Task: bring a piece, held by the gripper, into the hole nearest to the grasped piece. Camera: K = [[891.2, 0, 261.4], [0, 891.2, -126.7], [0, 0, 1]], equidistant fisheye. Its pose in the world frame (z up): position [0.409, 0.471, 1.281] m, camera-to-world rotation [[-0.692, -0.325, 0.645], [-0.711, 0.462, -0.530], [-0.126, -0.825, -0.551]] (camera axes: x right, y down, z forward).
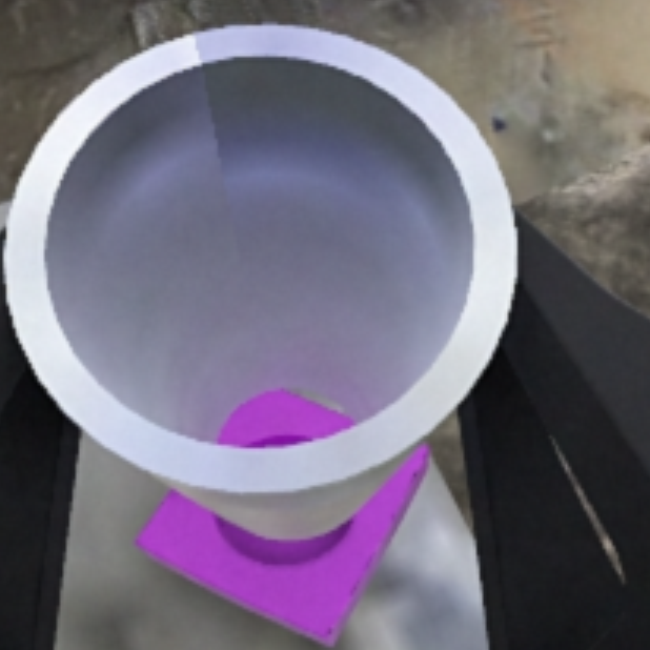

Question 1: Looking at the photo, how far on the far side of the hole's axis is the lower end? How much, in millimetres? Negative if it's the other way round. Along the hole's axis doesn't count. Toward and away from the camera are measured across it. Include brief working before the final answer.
Lower end at (289, 457), hole at (284, 498)
Gap along the axis ≈ 60.8 mm
Pushed straight in, it lands at (309, 514)
Its miss has a component of 22.6 px toward the camera
Scale that way ≈ 2.86 px/mm
Offset = 22.6 / 2.86 = 7.9 mm
So: -7.9
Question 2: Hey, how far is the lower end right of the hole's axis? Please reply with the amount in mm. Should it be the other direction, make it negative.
+5.6
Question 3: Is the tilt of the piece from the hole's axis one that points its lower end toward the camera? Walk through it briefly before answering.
Lower end at (289, 457)
50 mm back along its center line: (285, 429)
If it were straight, that would be at (264, 384)
The difference has a component of 47.2 px toward the camera
At about 4.27 px/mm, that's 47.2 / 4.27 = 11.1 mm
Its rear end leans asin(11.1 / 50) = 13° that way, so its lower end points away from the camera
So: No
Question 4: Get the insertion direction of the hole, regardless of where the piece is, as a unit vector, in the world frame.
[0.00, 0.00, -1.00]
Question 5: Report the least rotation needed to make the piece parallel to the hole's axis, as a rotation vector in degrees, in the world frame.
[5, 12, 0]
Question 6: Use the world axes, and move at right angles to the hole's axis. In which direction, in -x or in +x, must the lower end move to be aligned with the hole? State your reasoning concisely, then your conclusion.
Move right ≈ -5.6 mm, along [-0.45, -0.90, 0.00]
Move away from the camera ≈ 7.9 mm, along [0.90, -0.45, 0.00]
x: -5.6 × -0.45 + 7.9 × 0.9 = 9.6 mm
So: +x
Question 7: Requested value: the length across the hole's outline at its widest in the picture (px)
148
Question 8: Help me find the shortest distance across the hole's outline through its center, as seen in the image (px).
130
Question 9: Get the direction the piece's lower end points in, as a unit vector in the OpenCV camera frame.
[0.04, 0.70, 0.72]
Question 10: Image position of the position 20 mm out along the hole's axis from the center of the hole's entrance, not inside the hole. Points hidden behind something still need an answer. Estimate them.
(276, 481)
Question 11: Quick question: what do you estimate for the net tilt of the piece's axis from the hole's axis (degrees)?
13
